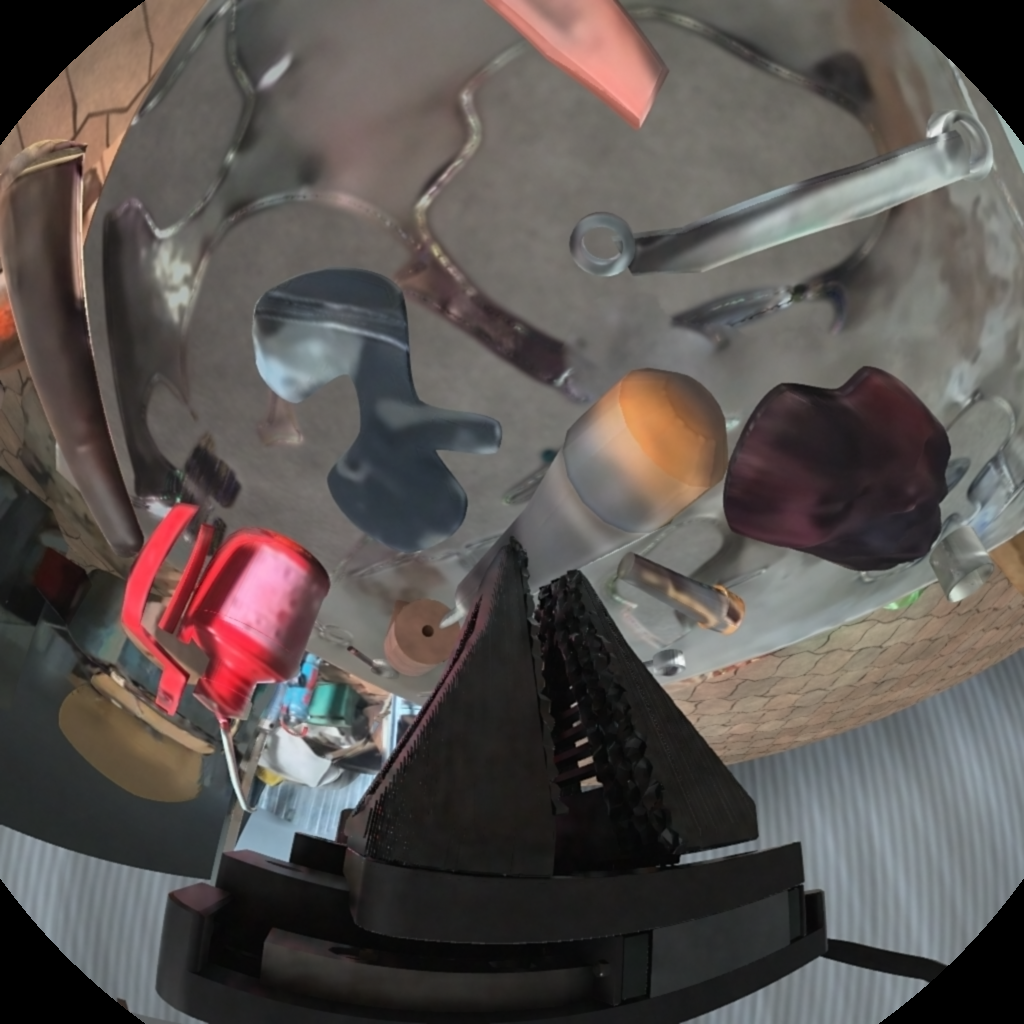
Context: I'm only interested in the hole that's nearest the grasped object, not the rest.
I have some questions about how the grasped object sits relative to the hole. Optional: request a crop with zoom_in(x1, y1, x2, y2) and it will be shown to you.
zoom_in(380, 570, 480, 670)
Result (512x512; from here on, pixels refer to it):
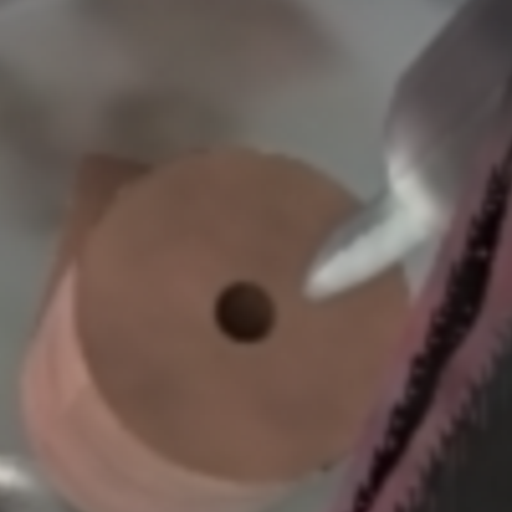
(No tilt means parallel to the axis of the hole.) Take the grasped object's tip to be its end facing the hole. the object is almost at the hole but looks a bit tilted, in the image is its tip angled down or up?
its tip is angled up.
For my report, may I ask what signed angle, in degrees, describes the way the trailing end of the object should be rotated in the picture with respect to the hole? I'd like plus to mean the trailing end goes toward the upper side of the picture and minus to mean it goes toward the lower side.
+4°
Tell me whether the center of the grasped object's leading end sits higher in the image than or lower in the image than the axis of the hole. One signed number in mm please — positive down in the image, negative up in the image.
1
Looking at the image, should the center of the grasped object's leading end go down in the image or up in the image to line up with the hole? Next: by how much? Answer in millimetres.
1 mm up
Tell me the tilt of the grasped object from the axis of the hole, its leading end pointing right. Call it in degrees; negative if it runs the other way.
1
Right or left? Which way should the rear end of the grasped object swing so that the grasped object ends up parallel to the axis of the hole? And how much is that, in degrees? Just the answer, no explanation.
1° right
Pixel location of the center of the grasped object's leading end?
(313, 287)
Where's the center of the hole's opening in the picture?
(245, 313)
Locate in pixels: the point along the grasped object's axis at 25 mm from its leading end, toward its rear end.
(365, 247)
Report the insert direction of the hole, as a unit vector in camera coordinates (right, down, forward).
[-0.37, 0.46, 0.81]
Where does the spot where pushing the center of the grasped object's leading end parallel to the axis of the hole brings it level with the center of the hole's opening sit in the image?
(277, 323)
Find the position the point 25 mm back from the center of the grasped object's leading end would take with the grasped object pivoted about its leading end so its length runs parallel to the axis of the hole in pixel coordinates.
(369, 231)
